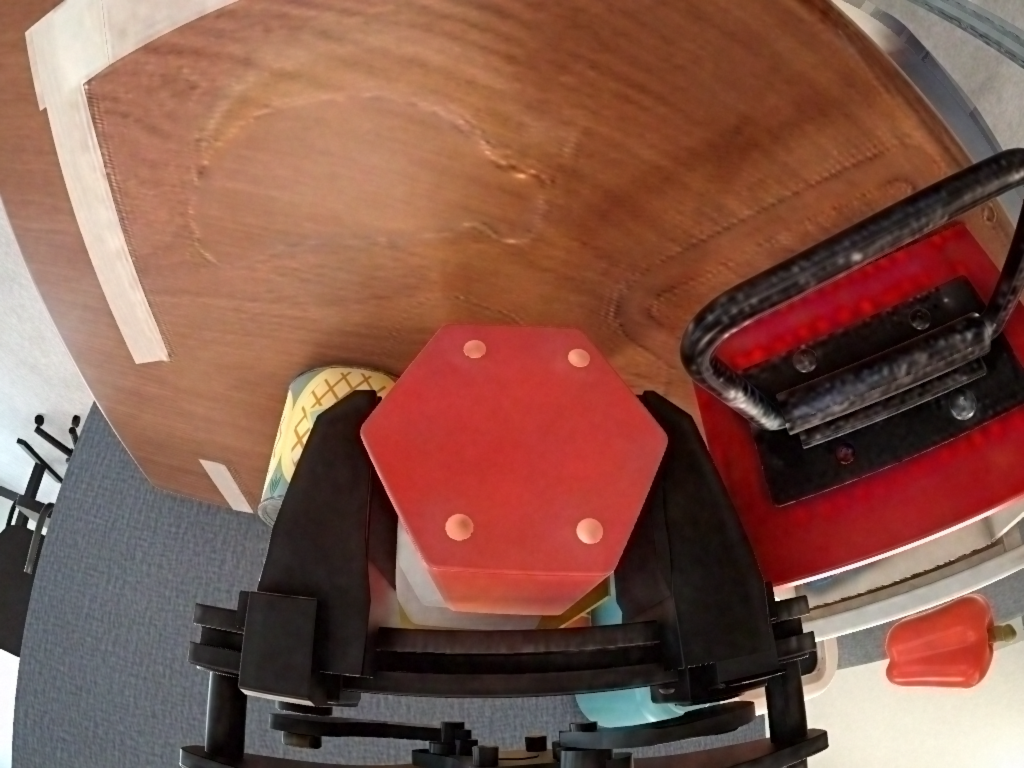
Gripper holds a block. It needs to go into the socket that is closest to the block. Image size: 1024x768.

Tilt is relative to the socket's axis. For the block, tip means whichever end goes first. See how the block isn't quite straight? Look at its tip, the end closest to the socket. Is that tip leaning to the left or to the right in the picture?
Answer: Left
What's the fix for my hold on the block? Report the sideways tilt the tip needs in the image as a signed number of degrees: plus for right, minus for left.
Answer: 10°
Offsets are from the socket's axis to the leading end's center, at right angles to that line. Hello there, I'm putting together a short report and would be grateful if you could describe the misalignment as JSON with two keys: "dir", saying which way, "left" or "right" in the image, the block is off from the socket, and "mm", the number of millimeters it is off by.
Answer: {"dir": "right", "mm": 9.0}
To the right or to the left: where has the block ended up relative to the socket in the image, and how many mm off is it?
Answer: To the right, 9.0 mm
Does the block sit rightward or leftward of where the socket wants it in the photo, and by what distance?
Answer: Rightward, 9.0 mm
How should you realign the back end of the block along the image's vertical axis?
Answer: Tilt it down
